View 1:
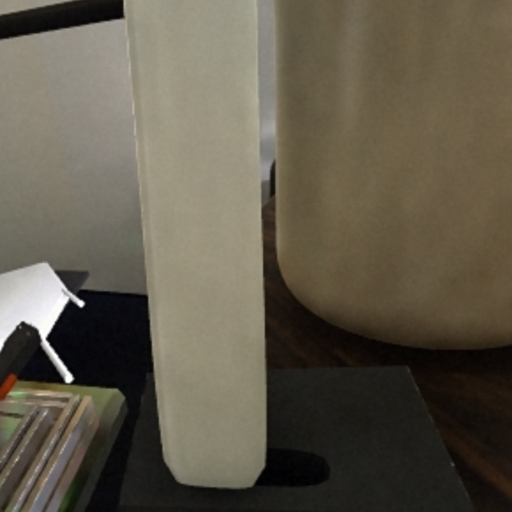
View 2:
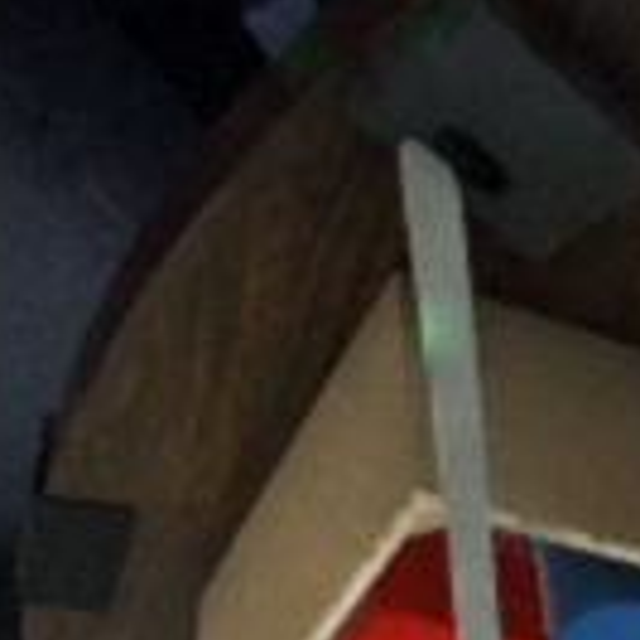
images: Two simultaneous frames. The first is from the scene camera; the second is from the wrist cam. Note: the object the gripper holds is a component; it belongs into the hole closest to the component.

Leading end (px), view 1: (214, 480)
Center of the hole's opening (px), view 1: (263, 466)
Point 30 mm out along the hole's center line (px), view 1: (257, 306)
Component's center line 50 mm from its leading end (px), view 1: (196, 157)
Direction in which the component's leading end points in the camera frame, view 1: [0.11, 0.81, 0.57]
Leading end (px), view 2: (427, 157)
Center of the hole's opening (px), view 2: (471, 162)
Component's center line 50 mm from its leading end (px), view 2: (451, 365)
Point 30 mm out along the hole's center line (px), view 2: (490, 269)
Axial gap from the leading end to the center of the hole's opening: 1.4 mm
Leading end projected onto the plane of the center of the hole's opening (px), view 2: (427, 152)
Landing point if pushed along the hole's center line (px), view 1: (215, 486)

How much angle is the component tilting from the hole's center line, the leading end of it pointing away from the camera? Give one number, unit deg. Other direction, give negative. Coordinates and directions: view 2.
-3.9

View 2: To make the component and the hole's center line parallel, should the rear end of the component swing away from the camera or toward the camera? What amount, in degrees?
Toward, 3.9°

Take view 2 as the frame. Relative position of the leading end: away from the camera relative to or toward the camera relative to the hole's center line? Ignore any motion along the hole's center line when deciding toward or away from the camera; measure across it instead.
Toward

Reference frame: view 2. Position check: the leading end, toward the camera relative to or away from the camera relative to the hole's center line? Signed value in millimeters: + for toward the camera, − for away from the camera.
3.8

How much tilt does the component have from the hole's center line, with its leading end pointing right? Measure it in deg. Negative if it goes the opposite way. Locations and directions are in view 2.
0.9
